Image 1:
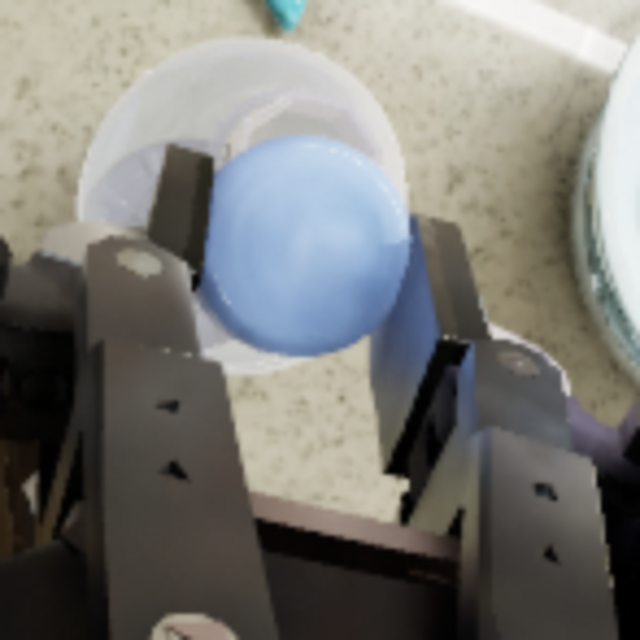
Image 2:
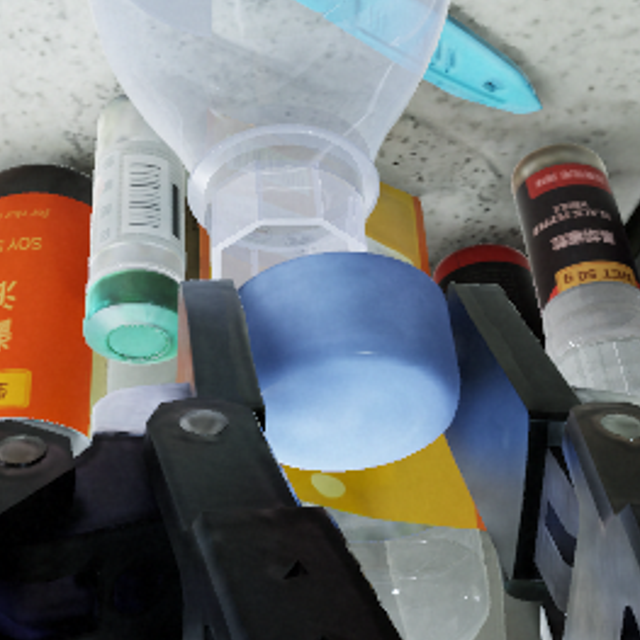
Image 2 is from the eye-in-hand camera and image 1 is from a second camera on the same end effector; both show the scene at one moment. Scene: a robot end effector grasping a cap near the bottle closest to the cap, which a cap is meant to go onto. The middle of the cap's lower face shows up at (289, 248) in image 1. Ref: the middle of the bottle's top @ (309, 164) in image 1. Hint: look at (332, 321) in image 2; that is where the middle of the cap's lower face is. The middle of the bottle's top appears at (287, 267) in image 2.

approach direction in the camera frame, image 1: [-0.21, 0.21, 0.95]
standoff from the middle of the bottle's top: 22.1 mm
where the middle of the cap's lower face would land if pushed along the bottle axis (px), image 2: (320, 200)
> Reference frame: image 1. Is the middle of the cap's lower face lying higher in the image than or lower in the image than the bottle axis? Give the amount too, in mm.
lower, 15.8 mm
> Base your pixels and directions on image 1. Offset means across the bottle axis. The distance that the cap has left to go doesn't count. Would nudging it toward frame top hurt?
No
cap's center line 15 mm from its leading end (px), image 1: (305, 245)
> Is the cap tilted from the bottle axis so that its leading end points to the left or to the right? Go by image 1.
right
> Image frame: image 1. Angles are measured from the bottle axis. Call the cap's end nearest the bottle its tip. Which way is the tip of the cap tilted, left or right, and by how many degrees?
Right, 1.9 degrees
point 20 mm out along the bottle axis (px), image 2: (295, 373)
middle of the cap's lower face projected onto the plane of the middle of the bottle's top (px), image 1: (266, 255)
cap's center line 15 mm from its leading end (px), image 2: (345, 415)
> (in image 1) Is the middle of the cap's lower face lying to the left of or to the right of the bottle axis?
left
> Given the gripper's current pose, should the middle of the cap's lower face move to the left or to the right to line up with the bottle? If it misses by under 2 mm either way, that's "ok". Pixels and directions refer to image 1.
right
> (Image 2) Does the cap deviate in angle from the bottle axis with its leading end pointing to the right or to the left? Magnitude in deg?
left, 1.8°
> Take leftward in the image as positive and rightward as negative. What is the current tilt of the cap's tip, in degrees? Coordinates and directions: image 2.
1.8°
